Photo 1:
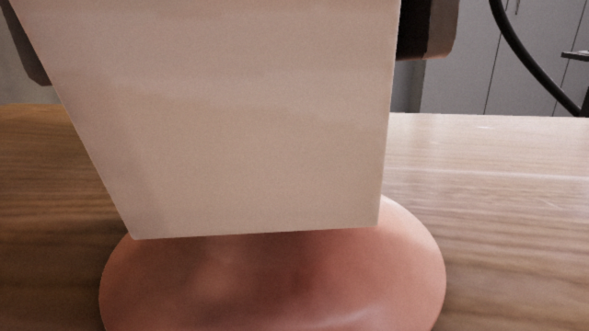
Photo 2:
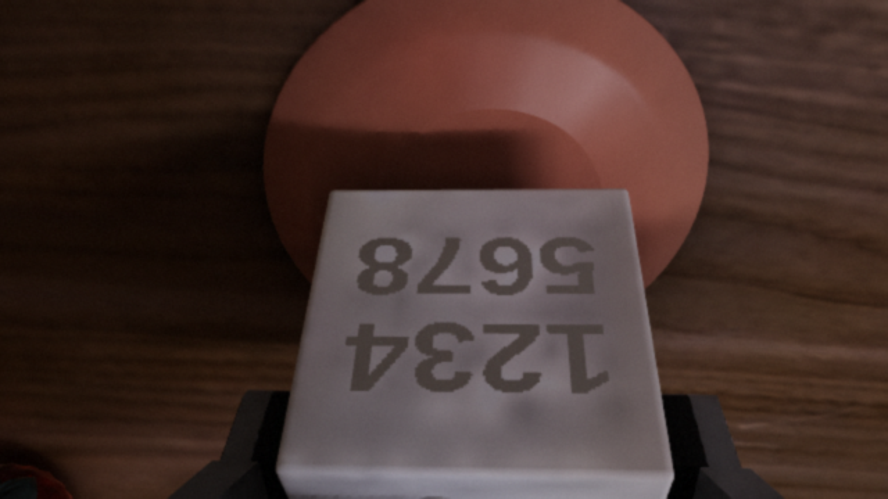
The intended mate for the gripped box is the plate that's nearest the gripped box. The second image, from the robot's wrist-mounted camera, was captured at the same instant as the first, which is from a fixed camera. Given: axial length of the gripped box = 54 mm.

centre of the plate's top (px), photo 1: (275, 213)
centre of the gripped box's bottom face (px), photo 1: (262, 163)
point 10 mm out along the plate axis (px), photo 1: (273, 184)
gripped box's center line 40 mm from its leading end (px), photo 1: (237, 3)
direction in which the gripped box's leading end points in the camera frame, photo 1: [0.07, 0.81, 0.58]
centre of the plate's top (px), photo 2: (487, 214)
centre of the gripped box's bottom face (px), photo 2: (479, 281)
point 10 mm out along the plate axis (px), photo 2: (489, 241)
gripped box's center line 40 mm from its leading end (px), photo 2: (476, 468)
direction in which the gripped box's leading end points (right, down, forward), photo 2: [0.04, -0.75, 0.66]
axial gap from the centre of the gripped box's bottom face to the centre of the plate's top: 18.3 mm
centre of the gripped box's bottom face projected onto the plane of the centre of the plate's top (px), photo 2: (475, 229)
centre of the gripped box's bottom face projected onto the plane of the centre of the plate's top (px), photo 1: (265, 220)

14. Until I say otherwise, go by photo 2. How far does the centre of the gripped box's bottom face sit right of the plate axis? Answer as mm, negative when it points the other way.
-2.7

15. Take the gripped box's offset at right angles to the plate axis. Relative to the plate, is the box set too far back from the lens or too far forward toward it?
Too far back from the lens, 3.7 mm.

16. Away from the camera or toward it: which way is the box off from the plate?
away

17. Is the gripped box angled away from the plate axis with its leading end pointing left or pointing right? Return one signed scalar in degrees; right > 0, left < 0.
+4

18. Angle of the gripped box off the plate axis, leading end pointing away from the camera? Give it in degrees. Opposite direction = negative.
-12

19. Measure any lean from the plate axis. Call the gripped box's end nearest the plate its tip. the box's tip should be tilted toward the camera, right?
no

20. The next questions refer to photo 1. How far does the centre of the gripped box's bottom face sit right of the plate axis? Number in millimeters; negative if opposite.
-2.9

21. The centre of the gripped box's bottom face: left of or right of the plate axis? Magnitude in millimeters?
left, 2.9 mm

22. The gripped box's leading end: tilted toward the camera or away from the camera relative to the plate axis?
away

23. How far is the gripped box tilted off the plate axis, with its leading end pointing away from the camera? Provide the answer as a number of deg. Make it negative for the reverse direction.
+12
